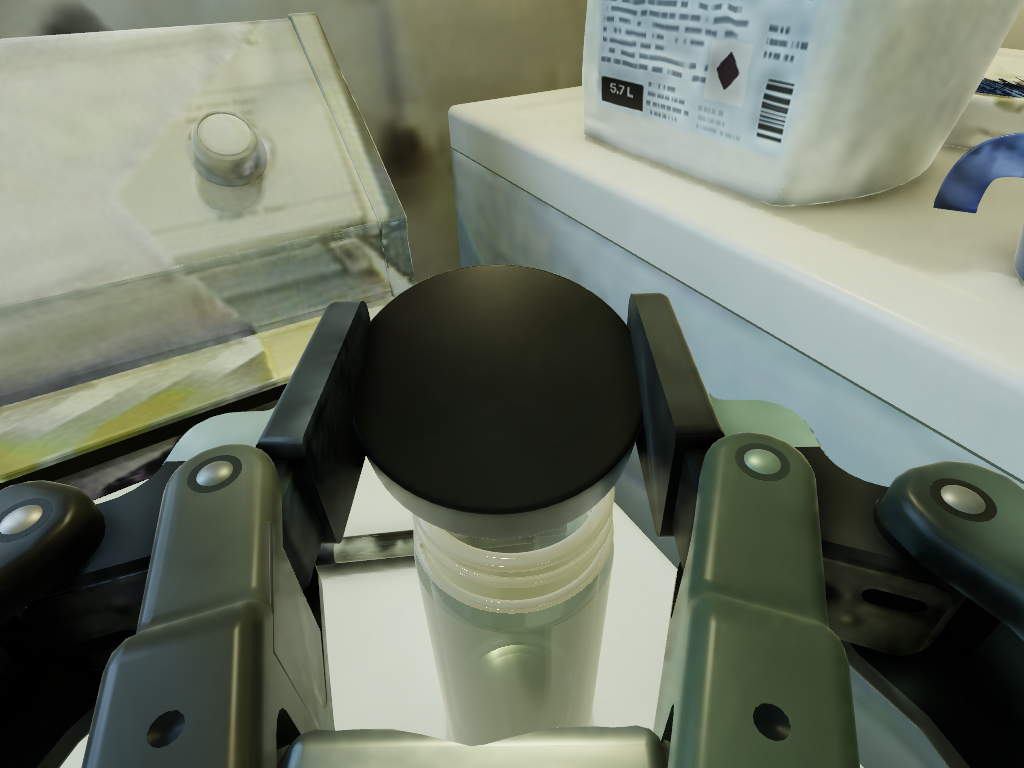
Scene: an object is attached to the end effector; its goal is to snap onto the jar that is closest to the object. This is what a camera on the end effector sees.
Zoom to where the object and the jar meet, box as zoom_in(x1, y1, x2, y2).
zoom_in(240, 240, 650, 650)
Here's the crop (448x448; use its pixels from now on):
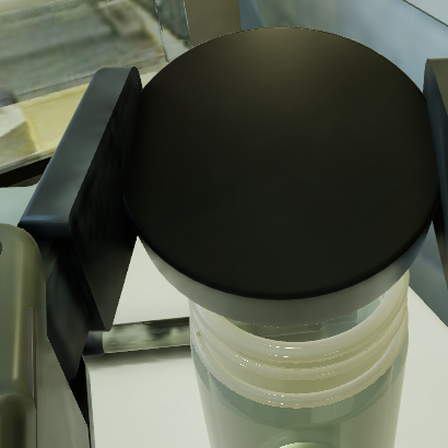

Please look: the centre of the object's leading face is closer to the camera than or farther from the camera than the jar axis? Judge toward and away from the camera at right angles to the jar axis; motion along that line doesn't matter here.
Closer

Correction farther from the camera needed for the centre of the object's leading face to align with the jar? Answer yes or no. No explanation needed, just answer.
Yes

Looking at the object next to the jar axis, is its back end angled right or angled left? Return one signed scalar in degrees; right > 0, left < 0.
0.0

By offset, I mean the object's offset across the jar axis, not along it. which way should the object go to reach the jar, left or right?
right

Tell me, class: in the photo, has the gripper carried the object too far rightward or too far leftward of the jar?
It has carried it too far leftward.

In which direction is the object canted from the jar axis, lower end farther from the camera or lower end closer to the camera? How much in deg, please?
Farther, 20.1°

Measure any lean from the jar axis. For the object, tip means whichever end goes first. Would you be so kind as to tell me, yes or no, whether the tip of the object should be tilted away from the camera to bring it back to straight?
No
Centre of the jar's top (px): [297, 261]
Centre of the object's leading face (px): [282, 184]
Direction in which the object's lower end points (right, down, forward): [0.01, 0.54, 0.84]
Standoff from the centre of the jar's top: 22 mm
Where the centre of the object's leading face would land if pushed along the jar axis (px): [287, 271]
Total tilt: 20.1°
